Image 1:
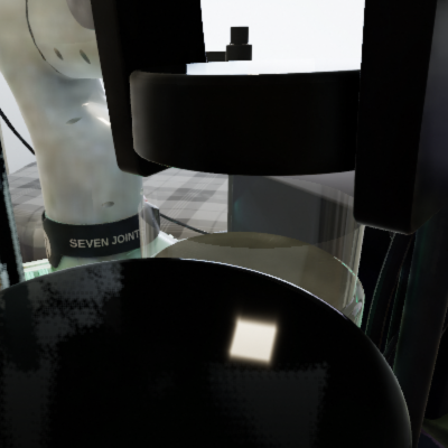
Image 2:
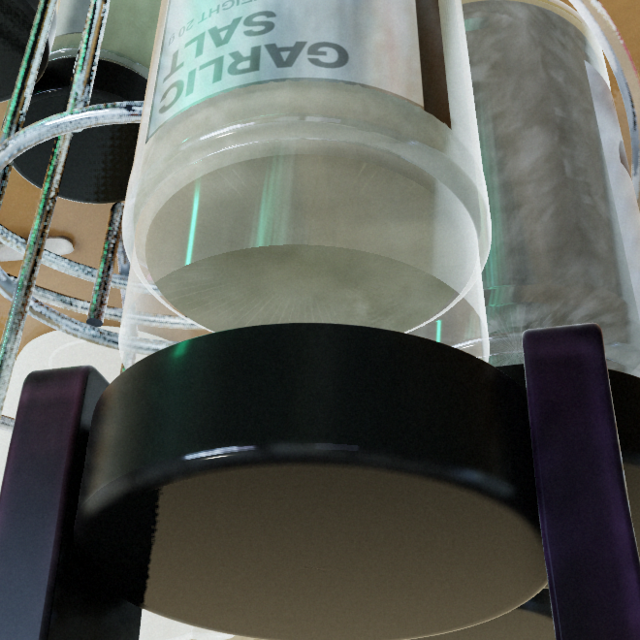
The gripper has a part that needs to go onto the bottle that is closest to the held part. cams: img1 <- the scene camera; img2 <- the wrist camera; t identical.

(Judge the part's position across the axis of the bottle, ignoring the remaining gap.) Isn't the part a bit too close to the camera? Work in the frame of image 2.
Yes

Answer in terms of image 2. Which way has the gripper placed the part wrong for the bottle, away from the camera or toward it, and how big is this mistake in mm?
Toward the camera, 2 mm.

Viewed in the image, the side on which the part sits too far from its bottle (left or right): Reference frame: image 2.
Right

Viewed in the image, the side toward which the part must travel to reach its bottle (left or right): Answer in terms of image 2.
Left

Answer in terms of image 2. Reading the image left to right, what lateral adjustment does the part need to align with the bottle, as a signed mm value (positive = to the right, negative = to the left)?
-2 mm
